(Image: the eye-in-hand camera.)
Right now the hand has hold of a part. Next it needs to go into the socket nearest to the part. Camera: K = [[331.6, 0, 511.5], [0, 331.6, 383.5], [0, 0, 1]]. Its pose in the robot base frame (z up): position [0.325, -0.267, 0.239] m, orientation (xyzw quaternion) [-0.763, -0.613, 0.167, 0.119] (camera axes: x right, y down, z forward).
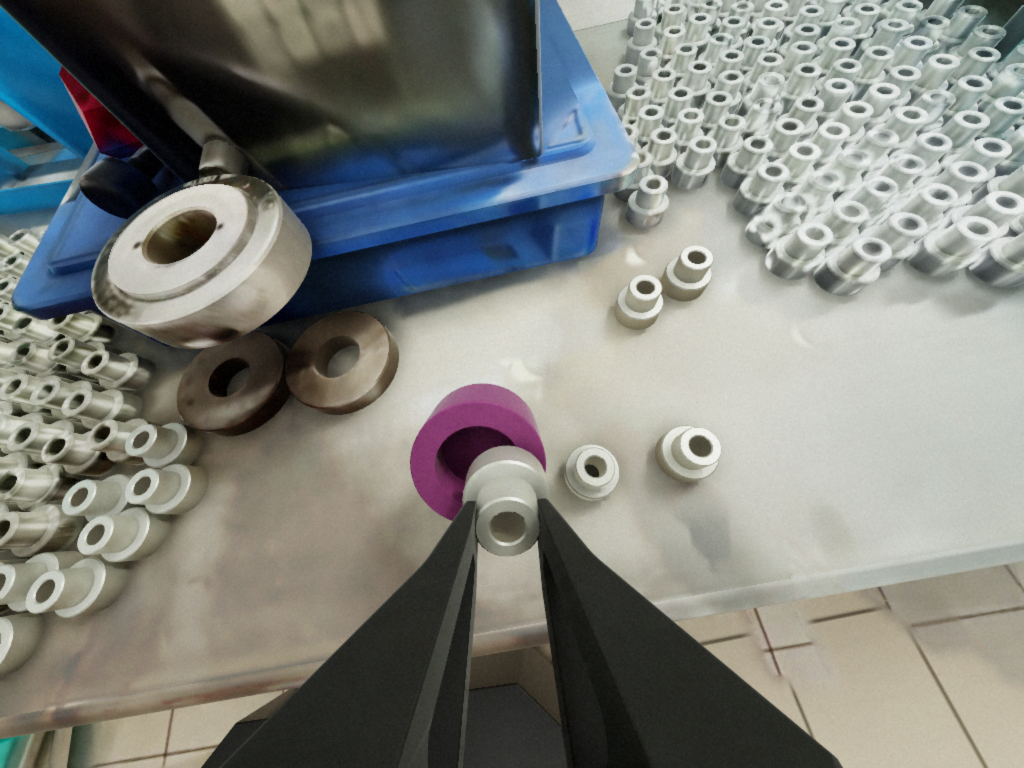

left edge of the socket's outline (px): (434, 464)
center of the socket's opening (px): (478, 467)
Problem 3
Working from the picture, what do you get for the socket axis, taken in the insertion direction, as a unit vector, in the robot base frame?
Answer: [-0.60, 0.00, -0.80]
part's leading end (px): (506, 482)
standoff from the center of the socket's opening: 2.0 mm
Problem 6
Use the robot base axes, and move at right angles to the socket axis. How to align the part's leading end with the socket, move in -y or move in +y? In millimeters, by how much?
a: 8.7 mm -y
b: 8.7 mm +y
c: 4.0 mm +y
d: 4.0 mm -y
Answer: a
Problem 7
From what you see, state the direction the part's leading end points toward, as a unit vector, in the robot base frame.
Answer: [-0.60, -0.01, -0.80]
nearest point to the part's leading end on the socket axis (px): (478, 469)
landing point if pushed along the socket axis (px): (505, 480)
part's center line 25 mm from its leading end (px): (507, 526)
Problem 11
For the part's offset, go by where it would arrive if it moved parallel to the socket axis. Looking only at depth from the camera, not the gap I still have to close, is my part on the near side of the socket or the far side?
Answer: It's on the far side.
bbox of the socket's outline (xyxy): [434, 426, 521, 505]
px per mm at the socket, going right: 2.7
